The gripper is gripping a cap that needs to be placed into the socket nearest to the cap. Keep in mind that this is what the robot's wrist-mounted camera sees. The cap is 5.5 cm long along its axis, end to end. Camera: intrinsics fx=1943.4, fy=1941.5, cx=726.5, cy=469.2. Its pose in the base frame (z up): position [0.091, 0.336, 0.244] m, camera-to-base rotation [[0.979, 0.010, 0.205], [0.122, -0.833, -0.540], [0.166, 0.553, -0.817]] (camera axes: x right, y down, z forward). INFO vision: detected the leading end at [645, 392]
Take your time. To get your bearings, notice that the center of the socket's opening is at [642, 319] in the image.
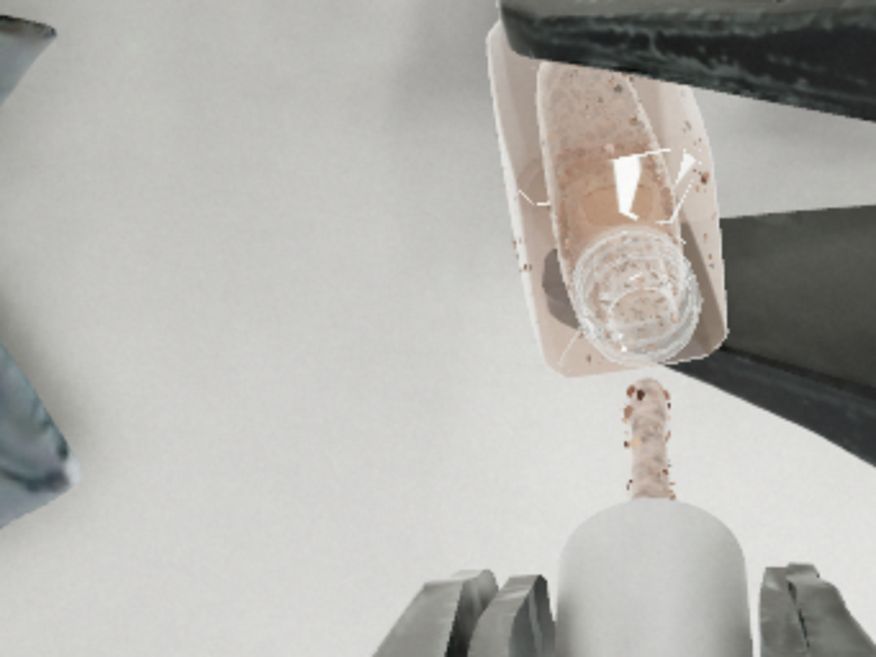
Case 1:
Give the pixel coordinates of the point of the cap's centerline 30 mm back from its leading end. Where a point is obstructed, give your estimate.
[652, 616]
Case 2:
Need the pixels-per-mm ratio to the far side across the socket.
9.2
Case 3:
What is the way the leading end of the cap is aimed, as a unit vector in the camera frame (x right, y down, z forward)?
[-0.05, -0.60, 0.80]
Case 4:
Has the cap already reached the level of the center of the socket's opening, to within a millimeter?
no
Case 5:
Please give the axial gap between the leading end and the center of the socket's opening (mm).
14 mm
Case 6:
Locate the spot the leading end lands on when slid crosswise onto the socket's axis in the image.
[663, 396]
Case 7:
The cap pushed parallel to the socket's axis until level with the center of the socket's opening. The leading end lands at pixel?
[626, 316]
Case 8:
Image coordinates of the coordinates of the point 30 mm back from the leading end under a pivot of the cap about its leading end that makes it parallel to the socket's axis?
[698, 598]
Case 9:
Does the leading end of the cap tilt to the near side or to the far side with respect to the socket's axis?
near side
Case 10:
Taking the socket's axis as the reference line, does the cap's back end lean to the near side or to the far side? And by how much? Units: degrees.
far side, 2°
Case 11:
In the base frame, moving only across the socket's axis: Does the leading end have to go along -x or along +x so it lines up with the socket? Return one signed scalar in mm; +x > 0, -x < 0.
2
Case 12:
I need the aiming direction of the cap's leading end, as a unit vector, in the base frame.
[0.11, 0.06, -0.99]
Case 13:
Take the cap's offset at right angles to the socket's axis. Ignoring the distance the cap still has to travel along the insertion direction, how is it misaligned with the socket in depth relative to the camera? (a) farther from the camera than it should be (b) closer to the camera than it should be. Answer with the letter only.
b
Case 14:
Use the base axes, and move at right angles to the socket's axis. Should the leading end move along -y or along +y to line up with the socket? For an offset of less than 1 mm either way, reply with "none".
none
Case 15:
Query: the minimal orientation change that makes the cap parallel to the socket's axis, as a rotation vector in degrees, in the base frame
[-4, 6, 0]
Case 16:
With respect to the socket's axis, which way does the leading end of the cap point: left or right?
right
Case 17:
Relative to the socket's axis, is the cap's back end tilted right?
no
